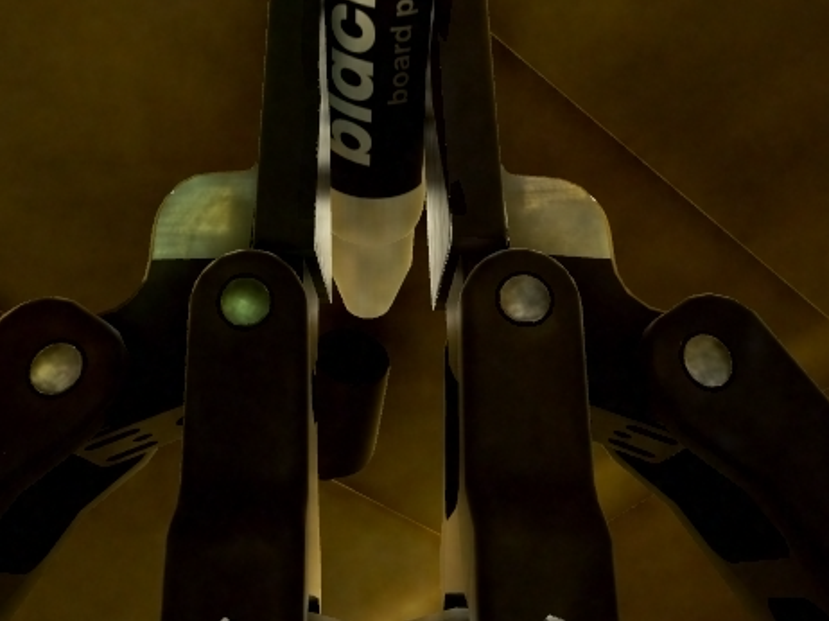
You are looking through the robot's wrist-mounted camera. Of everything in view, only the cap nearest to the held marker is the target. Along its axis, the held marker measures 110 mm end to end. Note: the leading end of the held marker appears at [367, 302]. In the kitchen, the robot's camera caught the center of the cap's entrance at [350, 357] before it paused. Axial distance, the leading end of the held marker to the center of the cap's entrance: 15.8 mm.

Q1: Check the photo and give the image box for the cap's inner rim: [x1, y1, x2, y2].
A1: [312, 329, 388, 386]
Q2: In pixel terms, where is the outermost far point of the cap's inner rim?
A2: [357, 331]
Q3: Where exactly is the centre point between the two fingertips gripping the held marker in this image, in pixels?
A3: [376, 28]
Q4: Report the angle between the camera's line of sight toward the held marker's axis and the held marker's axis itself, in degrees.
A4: 48
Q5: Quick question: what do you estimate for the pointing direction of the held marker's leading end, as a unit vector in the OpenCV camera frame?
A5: [-0.05, 0.82, 0.57]
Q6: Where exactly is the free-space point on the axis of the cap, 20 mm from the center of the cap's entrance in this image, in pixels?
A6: [372, 275]
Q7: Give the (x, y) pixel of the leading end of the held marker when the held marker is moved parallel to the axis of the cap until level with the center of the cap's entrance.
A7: [350, 366]
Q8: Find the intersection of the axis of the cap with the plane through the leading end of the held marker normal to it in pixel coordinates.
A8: [367, 293]
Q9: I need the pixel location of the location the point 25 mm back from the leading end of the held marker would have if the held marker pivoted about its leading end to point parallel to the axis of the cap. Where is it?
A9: [399, 185]
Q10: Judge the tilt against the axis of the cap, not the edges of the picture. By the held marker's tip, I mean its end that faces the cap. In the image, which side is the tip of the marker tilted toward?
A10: Right
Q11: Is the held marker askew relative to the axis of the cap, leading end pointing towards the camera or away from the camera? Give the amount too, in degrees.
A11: 4° away
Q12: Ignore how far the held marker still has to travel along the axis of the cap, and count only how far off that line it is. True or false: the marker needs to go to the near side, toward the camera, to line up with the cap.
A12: False
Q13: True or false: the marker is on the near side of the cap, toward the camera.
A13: True
